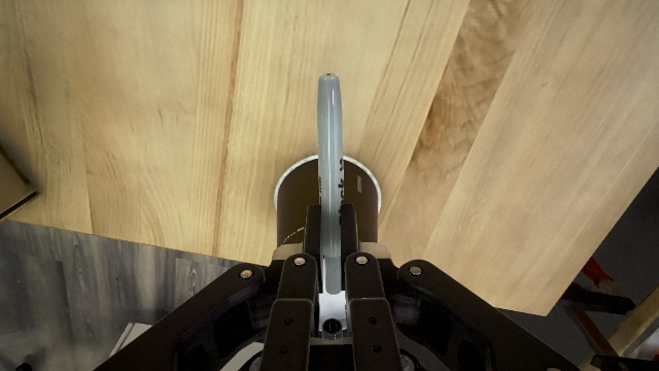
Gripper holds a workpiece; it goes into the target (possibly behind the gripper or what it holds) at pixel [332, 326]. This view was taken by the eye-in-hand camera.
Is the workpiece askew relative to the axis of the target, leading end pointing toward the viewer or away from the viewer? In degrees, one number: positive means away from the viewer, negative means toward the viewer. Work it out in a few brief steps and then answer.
Leading end at (333, 288)
50 mm back along its center line: (331, 210)
If it were straight, that would be at (330, 211)
The difference has a component of 0.0 px away from the viewer
At about 1.17 px/mm, that's 0.0 / 1.17 = 0.0 mm
Its back end leans asin(0.0 / 50) = 0° that way
So: 0
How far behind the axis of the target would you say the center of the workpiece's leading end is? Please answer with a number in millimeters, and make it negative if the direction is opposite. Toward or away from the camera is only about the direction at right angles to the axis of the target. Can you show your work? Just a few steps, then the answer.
Leading end at (333, 288), target at (332, 326)
Gap along the axis ≈ 35.2 mm
Pushed straight in, it lands at (335, 332)
Its miss has a component of 6.0 px toward the viewer
Scale that way ≈ 1.41 px/mm
Offset = 6.0 / 1.41 = 4.3 mm
So: -4.3
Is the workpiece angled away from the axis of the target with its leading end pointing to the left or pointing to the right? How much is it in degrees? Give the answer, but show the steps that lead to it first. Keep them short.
Leading end at (333, 288)
50 mm back along its center line: (331, 210)
If it were straight, that would be at (330, 211)
The difference has a component of 1.1 px to the right
At about 2.11 px/mm, that's 1.1 / 2.11 = 0.5 mm
Its back end leans asin(0.5 / 50) = 1° that way, so its leading end points to the left
So: Left, 1°
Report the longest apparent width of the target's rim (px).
17 px
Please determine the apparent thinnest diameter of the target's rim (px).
14 px
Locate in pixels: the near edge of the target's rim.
(332, 333)
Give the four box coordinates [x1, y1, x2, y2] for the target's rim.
[323, 319, 340, 333]
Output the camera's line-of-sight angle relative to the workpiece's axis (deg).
45°
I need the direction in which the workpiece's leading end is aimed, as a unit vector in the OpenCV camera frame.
[0.02, 0.87, 0.49]
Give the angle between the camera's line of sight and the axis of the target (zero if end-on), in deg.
39°
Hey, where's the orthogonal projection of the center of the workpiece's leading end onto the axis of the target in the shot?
(330, 282)
